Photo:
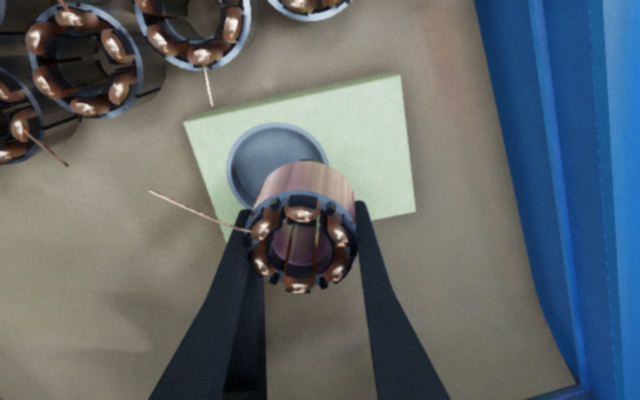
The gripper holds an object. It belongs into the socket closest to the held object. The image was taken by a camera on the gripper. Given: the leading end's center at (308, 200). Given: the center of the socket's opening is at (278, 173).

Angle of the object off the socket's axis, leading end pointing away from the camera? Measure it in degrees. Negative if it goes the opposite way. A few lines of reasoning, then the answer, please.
If it were straight, the object would be seen about 24° from end-on
It's seen about 29° from end-on
Its back end leans 29 - 24 = 5° farther from the camera, so its leading end points closer to the camera
So: -5
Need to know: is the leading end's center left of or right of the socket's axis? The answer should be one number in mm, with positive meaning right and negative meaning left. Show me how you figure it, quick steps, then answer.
Leading end at (308, 200), socket at (278, 173)
Gap along the axis ≈ 14.6 mm
Pushed straight in, it lands at (308, 186)
Its miss has a component of 31.1 px right
Scale that way ≈ 2.38 px/mm
Offset = 31.1 / 2.38 = 13.1 mm
So: +13.1
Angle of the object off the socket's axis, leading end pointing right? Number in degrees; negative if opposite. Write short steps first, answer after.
Leading end at (308, 200)
30 mm back along its center line: (300, 245)
If it were straight, that would be at (308, 239)
The difference has a component of 6.5 px left
At about 3.14 px/mm, that's 6.5 / 3.14 = 2.1 mm
Its back end leans asin(2.1 / 30) = 4° that way, so its leading end points right
So: +4
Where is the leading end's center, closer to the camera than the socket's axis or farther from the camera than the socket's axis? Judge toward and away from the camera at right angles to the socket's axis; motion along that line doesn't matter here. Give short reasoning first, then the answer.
Leading end at (308, 200), socket at (278, 173)
Gap along the axis ≈ 14.6 mm
Pushed straight in, it lands at (308, 186)
Its miss has a component of 9.5 px farther from the camera
Scale that way ≈ 2.21 px/mm
Offset = 9.5 / 2.21 = 4.3 mm
So: Farther
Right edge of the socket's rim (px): (324, 178)
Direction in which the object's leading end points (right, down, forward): [0.05, -0.48, 0.88]
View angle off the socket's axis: 21°
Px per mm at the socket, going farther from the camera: 2.2
